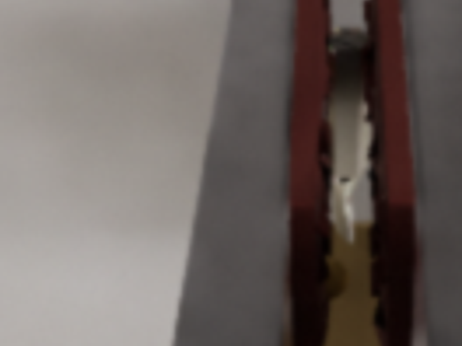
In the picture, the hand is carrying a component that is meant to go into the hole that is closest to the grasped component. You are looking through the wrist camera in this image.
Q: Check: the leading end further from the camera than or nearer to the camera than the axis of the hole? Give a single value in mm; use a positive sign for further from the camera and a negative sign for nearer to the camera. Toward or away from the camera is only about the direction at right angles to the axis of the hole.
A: 2.0
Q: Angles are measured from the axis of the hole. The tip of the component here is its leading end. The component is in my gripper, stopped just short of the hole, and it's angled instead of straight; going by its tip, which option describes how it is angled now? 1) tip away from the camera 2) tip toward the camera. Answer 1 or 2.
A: 2
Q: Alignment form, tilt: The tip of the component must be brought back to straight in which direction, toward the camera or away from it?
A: The tip must be brought back 13° away from the camera.
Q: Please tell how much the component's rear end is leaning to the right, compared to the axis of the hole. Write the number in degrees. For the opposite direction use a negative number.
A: 6
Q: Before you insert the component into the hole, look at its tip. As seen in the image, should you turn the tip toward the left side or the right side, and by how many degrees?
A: The right side, 6 degrees
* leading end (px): (343, 233)
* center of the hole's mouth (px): (325, 279)
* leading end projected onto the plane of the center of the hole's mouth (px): (346, 261)
